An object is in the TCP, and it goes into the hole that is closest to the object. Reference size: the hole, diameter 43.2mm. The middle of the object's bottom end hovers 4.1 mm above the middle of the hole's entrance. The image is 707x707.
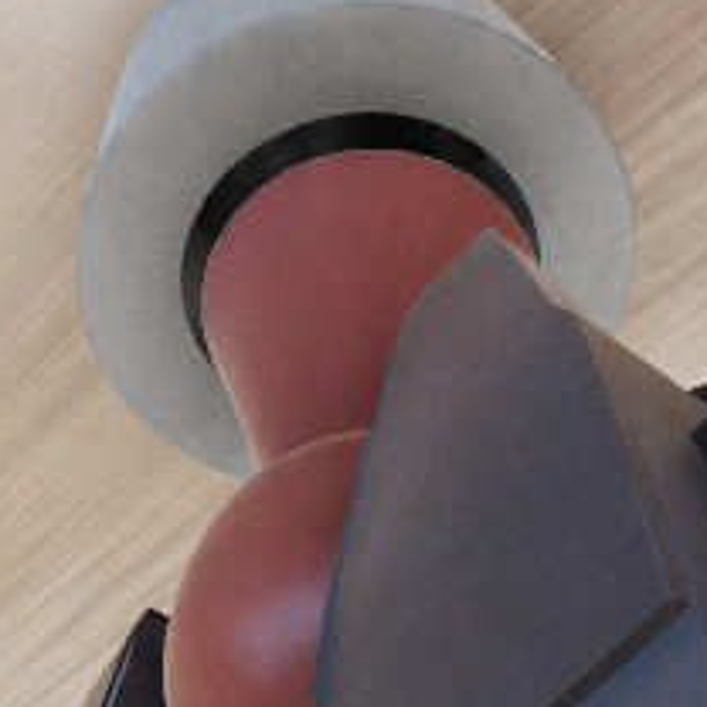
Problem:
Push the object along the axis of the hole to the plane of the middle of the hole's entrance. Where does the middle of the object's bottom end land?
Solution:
(367, 285)

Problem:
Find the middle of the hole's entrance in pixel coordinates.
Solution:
(363, 283)

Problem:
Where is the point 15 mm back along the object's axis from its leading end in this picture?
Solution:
(378, 369)

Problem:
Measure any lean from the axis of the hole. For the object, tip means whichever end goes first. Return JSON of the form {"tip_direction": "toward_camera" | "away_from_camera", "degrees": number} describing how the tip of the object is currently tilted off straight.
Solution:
{"tip_direction": "away_from_camera", "degrees": 3.9}

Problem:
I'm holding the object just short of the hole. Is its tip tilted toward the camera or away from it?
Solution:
Away from the camera.

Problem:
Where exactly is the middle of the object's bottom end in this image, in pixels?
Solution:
(371, 302)

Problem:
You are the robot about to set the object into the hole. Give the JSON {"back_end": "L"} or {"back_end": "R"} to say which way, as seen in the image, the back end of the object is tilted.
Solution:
{"back_end": "L"}

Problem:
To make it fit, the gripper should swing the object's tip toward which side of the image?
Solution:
Left

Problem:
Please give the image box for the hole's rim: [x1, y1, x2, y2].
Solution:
[181, 112, 540, 427]

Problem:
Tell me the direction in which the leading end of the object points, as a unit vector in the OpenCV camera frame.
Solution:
[0.02, -0.63, 0.78]

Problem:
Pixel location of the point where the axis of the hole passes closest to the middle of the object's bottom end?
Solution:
(367, 301)
